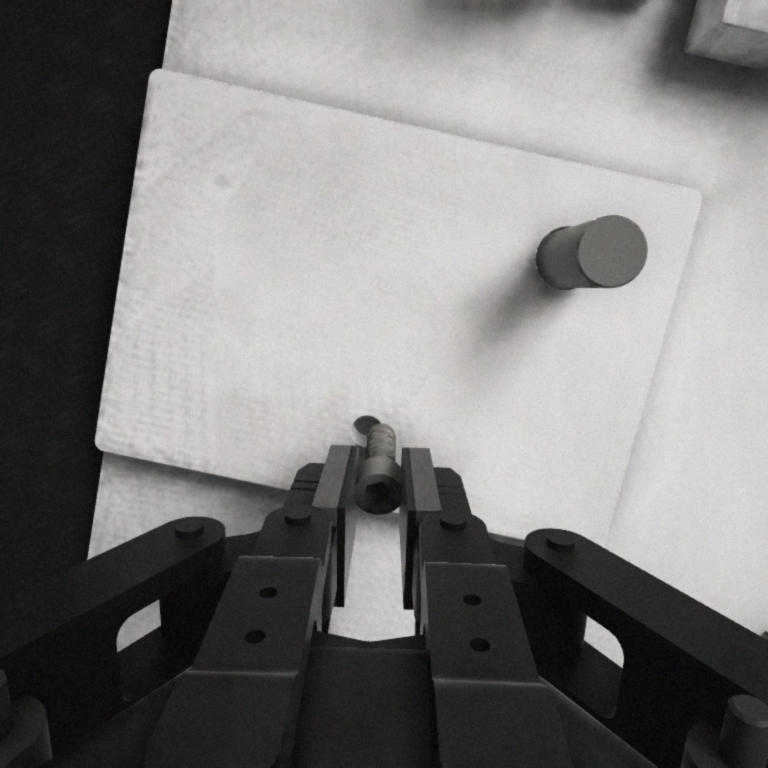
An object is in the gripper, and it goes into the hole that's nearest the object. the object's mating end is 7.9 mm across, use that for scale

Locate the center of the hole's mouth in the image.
[366, 431]

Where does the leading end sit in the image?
[381, 435]

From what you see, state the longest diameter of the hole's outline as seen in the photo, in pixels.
32 px

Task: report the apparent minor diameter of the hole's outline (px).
31 px

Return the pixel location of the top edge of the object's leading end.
[381, 423]

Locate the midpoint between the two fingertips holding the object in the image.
[378, 494]

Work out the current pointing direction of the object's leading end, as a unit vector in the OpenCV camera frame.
[0.03, -0.44, 0.90]

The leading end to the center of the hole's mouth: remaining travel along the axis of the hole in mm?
Unclear from nearly end-on: roughly 0 to 6 mm. A look from the side would settle it.

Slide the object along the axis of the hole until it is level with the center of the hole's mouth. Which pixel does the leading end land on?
[381, 433]

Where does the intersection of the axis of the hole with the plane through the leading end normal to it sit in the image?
[366, 433]

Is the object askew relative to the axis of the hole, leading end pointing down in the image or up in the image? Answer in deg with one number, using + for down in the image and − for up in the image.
-17

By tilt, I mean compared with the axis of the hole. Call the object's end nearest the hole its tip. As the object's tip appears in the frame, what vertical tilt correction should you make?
Tip tilted down

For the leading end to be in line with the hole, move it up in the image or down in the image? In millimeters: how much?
up, 1 mm

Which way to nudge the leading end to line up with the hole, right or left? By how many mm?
left, 4 mm

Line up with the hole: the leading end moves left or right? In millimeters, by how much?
left, 4 mm

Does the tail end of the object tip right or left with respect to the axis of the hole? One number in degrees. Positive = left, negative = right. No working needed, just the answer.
+1
